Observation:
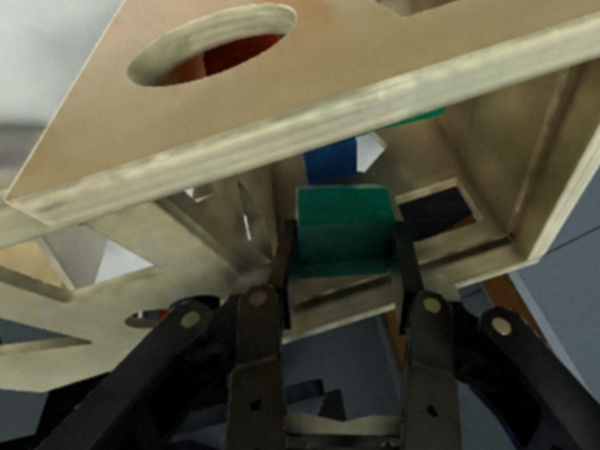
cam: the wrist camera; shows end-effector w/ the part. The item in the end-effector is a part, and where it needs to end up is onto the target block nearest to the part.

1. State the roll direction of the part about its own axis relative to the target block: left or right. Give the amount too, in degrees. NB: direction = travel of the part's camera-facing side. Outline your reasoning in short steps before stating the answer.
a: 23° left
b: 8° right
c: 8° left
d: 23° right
Across its leading end, its midline runs from (296, 194) to (375, 192)
Matched to the target block, that would run from (296, 198) to (376, 189)
So it's rolled about 8° right
Answer: b

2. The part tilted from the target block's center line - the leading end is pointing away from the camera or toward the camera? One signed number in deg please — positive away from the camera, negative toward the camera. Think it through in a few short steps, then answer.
Leading end at (336, 193)
30 mm back along its center line: (343, 251)
If it were straight, that would be at (351, 249)
The difference has a component of 0.6 px away from the camera
At about 1.0 px/mm, that's 0.6 / 1.0 = 0.6 mm
Its back end leans asin(0.6 / 30) = 1° that way, so its leading end points toward the camera
Answer: -1

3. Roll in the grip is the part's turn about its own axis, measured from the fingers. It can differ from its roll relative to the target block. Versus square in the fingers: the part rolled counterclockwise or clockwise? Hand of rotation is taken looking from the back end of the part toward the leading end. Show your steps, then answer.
Across its leading end, its midline runs from (296, 194) to (375, 192)
Square in the fingers, that would run from (296, 197) to (376, 190)
So it's rolled about 7° clockwise
Answer: Clockwise

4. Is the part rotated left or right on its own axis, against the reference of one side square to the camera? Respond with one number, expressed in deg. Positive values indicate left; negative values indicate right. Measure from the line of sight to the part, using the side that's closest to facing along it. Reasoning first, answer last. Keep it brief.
Across its leading end, its midline runs from (296, 194) to (375, 192)
Square to the camera, that would run from (296, 198) to (376, 188)
So it's rolled about 10° right
Answer: -10

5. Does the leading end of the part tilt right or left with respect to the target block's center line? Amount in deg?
Right, 7°

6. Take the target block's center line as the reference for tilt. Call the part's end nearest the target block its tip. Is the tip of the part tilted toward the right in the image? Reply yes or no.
yes

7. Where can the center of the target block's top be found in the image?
(331, 165)

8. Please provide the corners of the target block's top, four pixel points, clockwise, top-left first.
(301, 152), (357, 141), (357, 176), (308, 186)

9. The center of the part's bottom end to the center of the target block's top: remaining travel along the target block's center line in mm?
20.9 mm

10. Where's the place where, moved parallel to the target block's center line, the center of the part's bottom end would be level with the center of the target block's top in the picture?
(328, 162)
